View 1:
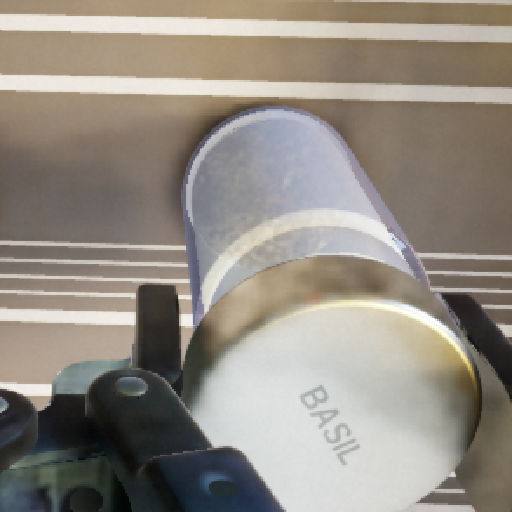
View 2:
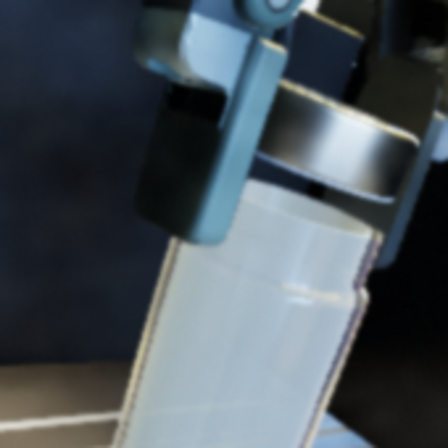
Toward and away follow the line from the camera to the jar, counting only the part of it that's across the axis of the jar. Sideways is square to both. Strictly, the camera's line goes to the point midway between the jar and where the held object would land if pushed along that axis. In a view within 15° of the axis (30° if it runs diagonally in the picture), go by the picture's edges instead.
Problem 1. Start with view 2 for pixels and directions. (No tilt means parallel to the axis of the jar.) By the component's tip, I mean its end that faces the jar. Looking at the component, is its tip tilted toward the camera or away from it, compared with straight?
away

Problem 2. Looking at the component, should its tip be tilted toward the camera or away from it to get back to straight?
toward

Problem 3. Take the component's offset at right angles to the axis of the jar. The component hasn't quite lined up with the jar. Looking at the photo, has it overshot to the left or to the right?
It has overshot to the left.

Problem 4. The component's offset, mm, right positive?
-3.4 mm

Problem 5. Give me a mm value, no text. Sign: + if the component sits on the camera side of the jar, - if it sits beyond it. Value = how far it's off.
0.7

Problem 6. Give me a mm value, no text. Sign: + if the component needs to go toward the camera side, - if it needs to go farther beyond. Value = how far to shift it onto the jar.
-0.7

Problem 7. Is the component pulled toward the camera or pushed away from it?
pulled

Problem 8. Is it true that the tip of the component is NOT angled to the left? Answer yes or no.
no

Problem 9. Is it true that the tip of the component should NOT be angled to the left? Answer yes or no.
yes
